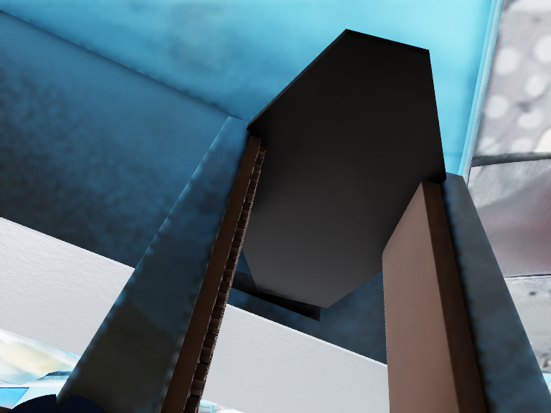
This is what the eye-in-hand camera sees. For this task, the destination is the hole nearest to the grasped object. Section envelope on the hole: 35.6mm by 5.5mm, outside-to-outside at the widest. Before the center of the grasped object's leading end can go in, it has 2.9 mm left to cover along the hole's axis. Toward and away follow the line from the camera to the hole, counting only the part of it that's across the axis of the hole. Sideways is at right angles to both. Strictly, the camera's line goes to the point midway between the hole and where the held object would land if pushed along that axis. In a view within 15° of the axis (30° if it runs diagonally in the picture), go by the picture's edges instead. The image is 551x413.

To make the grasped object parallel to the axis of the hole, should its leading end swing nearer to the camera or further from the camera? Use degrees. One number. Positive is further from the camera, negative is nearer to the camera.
-10
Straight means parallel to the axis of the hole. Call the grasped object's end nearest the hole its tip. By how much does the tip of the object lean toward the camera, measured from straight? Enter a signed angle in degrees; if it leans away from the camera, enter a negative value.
-10°
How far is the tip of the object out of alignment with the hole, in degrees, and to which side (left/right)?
10 degrees, right
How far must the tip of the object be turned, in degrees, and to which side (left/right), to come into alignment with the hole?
10 degrees, left
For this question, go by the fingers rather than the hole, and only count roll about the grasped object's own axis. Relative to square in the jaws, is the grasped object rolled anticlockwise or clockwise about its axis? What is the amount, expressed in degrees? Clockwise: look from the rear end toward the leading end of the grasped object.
0°
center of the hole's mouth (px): [250, 285]
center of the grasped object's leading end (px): [292, 296]
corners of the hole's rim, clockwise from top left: [180, 247], [320, 303], [319, 321], [174, 265]
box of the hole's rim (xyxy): [174, 247, 320, 321]
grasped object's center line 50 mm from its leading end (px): [357, 121]
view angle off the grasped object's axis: 36°
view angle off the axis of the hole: 44°
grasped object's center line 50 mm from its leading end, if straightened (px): [419, 125]
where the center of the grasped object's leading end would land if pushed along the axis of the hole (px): [287, 304]
